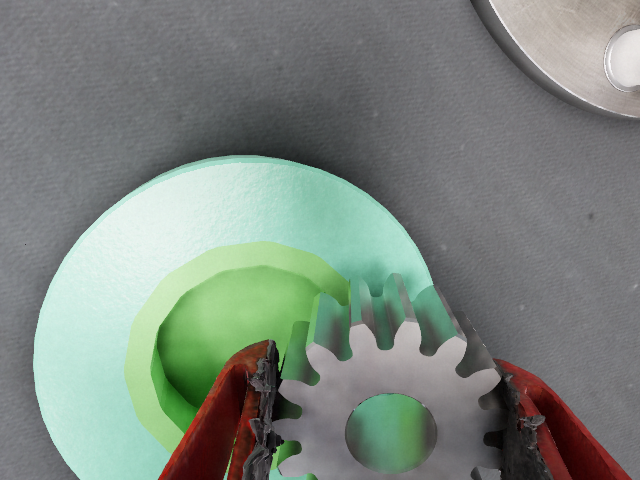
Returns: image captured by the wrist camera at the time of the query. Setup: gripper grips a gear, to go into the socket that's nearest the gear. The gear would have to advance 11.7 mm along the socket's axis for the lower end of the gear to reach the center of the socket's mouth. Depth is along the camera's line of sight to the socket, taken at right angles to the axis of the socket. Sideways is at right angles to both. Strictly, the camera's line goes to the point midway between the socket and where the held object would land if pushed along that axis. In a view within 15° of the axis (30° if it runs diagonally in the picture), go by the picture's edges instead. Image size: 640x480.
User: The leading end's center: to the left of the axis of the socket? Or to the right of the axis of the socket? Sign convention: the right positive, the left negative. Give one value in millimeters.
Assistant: 25.0
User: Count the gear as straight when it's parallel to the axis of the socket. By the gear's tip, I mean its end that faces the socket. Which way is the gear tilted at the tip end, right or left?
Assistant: Right
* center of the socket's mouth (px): (255, 362)
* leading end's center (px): (380, 364)
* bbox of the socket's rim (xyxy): [151, 266, 350, 452]
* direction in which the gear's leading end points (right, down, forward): [0.05, -0.24, 0.97]
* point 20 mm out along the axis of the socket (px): (265, 405)
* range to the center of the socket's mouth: 12.1 cm
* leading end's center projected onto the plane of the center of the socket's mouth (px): (364, 343)
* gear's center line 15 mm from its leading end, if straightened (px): (407, 397)
